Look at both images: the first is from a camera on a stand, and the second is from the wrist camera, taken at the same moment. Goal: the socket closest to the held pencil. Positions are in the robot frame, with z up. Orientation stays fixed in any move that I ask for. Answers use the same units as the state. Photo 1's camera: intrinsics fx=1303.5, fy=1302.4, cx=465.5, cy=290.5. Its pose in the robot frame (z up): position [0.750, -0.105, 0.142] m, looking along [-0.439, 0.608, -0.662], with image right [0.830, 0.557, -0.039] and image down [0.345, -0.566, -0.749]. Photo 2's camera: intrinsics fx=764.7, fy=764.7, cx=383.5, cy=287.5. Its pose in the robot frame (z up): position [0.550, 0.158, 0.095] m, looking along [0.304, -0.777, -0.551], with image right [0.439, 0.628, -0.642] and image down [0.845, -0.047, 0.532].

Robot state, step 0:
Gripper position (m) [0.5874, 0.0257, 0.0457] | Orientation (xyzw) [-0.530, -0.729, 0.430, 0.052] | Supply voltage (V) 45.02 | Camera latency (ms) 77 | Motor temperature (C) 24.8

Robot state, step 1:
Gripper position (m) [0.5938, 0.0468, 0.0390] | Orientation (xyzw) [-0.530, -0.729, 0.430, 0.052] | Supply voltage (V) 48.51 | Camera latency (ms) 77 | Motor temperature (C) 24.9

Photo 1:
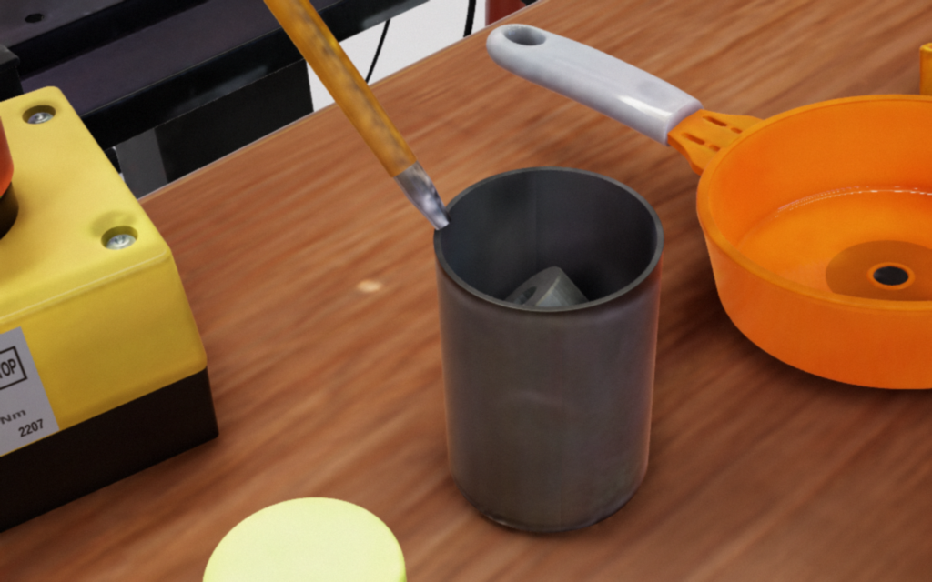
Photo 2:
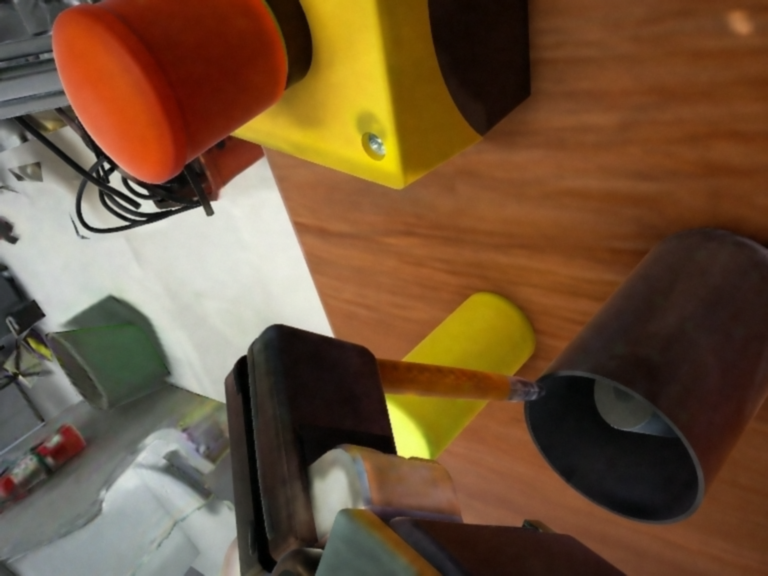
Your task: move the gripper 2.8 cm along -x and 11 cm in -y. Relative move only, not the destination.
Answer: [-0.0280, -0.1100, 0.0000]
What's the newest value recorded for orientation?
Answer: [-0.530, -0.729, 0.430, 0.052]
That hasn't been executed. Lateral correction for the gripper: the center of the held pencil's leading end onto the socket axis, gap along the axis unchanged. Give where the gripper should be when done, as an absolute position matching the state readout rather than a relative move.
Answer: [0.5909, 0.0520, 0.0368]
